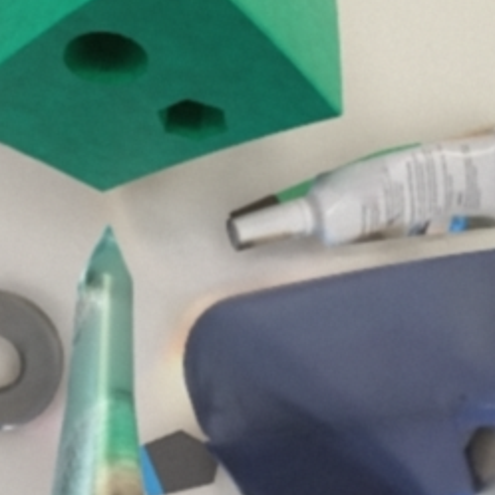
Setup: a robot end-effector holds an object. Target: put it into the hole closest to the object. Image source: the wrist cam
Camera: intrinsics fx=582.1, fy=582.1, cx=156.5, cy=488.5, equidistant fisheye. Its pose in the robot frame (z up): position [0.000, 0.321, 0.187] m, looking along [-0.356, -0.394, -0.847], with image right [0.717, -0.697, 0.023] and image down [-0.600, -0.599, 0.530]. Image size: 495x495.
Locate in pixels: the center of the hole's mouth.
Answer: (105, 59)

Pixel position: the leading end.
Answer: (108, 222)

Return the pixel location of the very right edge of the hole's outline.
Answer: (148, 66)

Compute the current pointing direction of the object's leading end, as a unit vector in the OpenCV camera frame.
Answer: [0.04, -0.99, -0.12]

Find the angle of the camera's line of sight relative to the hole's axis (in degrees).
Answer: 49 degrees

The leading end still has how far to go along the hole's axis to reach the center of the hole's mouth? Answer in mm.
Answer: 32.8 mm

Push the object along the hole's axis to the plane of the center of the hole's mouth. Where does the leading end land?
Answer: (134, 62)

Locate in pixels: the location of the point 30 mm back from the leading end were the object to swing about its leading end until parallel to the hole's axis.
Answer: (83, 418)

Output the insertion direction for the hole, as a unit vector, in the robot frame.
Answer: [0.67, 0.53, -0.52]

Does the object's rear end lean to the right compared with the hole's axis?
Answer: Yes

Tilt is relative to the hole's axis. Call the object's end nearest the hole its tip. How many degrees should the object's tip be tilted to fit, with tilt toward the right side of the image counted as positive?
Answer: 5°

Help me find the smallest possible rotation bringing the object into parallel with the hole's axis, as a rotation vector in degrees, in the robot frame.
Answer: [-6, 3, -4]

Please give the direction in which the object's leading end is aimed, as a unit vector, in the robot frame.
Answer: [0.67, 0.62, -0.42]

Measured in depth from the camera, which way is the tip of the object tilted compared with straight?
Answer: Toward the camera

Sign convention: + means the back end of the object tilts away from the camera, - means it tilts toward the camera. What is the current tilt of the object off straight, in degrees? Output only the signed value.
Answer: +6
